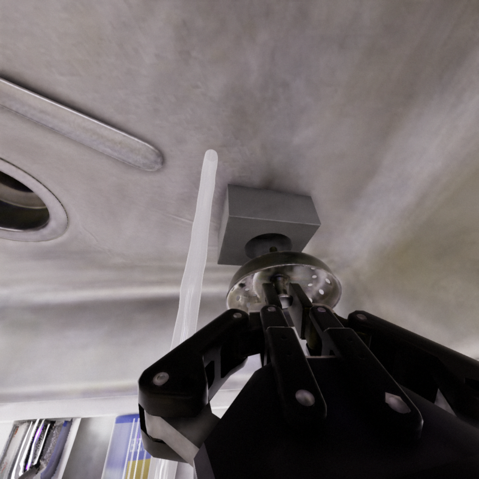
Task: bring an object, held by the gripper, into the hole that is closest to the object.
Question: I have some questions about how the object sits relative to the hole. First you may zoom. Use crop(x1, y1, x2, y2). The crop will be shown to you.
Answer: crop(190, 220, 310, 340)
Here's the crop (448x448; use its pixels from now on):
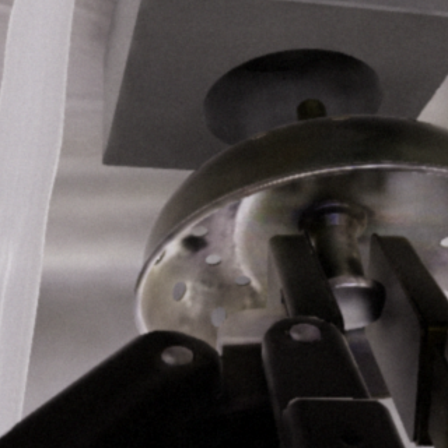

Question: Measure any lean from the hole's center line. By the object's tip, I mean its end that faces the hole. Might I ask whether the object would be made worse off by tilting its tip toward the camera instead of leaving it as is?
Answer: No

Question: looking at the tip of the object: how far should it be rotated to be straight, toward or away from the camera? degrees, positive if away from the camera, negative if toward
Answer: -10°

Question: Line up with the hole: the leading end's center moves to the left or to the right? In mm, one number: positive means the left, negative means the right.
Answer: 4.0

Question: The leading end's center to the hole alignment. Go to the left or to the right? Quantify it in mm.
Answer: 4.0 mm left
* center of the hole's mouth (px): (292, 106)
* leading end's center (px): (310, 106)
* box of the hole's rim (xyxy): [202, 48, 383, 154]
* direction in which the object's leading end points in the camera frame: [-0.02, -0.68, 0.73]
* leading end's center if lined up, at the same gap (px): (292, 108)
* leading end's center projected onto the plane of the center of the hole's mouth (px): (309, 104)
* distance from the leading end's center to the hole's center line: 4.0 mm
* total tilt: 10°
